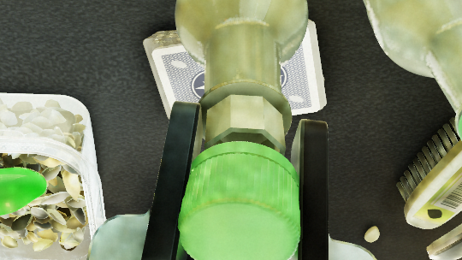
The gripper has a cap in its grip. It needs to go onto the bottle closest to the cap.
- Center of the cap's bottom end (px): x=243, y=182
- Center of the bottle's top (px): x=243, y=157
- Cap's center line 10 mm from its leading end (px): x=239, y=217
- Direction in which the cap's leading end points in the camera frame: [0.08, -0.51, 0.86]
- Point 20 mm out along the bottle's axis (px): x=244, y=227
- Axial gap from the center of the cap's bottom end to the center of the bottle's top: 7.8 mm
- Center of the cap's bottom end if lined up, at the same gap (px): x=243, y=182
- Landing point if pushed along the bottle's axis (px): x=242, y=157
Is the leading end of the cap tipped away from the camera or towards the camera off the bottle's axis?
Away
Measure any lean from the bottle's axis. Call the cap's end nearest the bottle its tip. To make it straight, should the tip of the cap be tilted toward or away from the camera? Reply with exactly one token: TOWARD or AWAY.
TOWARD
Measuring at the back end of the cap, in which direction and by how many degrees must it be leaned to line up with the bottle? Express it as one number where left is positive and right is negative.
-5°
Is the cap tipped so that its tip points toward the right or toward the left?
Its tip points toward the right.
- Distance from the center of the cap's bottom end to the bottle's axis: 0.3 mm
